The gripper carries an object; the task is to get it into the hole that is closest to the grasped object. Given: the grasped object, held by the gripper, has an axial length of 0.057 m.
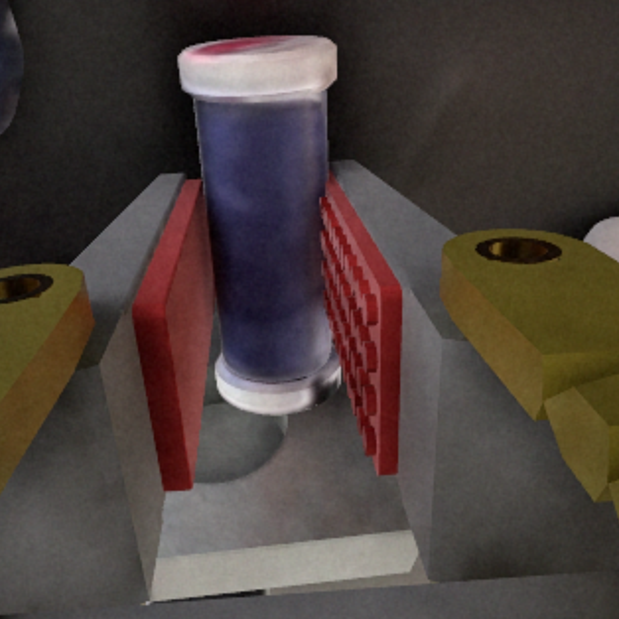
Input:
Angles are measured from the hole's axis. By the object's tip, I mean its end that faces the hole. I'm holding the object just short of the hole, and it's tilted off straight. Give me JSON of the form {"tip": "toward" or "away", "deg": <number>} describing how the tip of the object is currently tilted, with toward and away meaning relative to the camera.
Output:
{"tip": "toward", "deg": 21}

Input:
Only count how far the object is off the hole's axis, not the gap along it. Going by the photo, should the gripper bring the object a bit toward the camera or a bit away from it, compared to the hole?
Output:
A bit toward the camera, 4 mm.

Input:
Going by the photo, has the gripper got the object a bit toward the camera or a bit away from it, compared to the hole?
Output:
A bit away from the camera, 4 mm.

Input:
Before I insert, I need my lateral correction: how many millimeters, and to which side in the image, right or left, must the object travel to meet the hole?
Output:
13 mm, left

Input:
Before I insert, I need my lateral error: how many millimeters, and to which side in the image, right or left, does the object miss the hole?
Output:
13 mm, right

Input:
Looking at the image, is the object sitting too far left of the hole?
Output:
No
